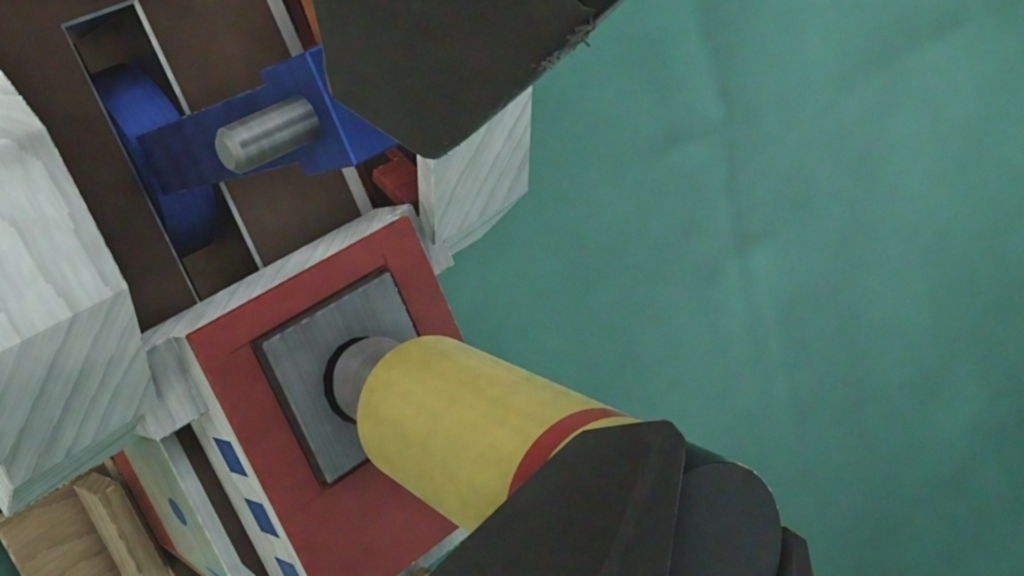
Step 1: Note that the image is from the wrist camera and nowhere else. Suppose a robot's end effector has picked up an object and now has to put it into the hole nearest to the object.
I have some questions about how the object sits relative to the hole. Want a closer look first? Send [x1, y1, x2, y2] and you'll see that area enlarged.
[290, 250, 600, 560]
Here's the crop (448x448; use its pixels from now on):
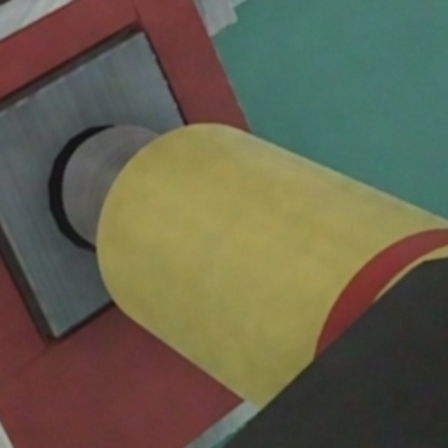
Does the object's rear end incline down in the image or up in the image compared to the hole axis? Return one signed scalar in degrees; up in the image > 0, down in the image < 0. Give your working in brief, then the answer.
Leading end at (110, 180)
30 mm back along its center line: (237, 252)
If it were straight, that would be at (259, 195)
The difference has a component of 58.9 px down in the image
At about 10.3 px/mm, that's 58.9 / 10.3 = 5.7 mm
Its rear end leans asin(5.7 / 30) = 11° that way, so its leading end points up in the image
Final answer: -11
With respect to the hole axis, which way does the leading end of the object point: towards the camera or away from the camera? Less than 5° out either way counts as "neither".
neither
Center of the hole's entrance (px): (105, 189)
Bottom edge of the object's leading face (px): (99, 235)
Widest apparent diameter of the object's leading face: 114 px
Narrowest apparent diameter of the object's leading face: 99 px
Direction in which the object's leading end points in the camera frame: [-0.52, -0.17, 0.84]
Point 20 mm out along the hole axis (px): (197, 199)
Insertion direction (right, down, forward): [-0.59, 0.01, 0.81]
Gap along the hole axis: 3.7 mm
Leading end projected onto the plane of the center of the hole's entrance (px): (94, 178)
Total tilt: 11°
